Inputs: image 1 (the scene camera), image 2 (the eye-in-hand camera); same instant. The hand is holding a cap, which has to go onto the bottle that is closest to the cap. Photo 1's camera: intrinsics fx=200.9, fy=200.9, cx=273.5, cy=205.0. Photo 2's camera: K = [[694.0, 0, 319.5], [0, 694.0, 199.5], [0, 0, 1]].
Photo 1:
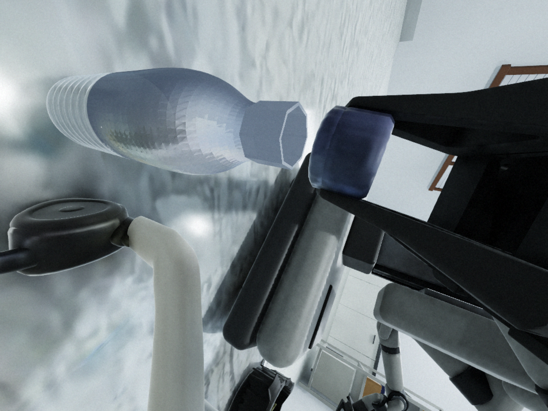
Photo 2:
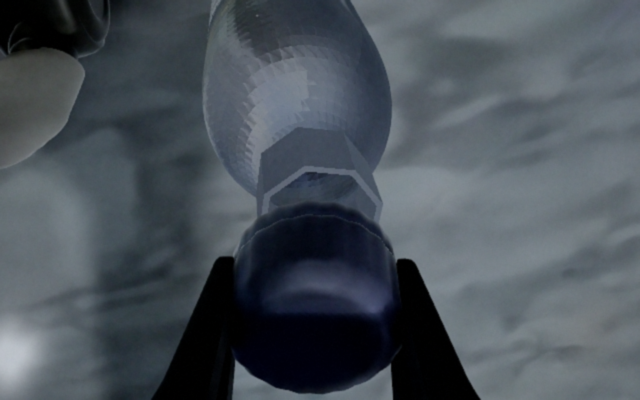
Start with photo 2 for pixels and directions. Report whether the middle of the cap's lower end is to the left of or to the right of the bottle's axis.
left

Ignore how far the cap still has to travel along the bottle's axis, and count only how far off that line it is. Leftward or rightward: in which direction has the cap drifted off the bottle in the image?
Leftward

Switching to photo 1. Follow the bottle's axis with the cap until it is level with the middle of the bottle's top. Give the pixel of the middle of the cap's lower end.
(295, 144)

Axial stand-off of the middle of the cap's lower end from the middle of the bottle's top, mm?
12.5 mm

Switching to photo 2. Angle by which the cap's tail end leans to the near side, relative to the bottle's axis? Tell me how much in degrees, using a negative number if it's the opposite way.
-5

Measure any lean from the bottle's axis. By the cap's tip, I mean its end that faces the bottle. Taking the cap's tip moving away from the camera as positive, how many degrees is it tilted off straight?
-5°

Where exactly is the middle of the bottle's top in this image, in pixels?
(320, 220)

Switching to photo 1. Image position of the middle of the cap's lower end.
(321, 148)

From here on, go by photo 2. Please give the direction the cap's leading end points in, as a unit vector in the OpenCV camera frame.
[-0.02, -0.58, 0.81]

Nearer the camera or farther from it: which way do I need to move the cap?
Nearer the camera.

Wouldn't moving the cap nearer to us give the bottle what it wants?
Yes

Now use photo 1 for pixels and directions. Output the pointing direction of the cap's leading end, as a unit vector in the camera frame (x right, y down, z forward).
[-0.88, -0.33, 0.35]

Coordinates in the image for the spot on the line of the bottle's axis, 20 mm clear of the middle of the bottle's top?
(339, 142)

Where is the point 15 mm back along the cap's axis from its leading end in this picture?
(356, 156)

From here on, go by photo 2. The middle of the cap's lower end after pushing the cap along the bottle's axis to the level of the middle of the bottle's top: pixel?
(308, 228)

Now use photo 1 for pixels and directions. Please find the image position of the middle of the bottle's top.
(295, 137)

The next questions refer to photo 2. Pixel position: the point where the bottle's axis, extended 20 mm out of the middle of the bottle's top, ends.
(330, 272)

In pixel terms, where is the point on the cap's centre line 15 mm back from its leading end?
(315, 309)

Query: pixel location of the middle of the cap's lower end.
(314, 259)
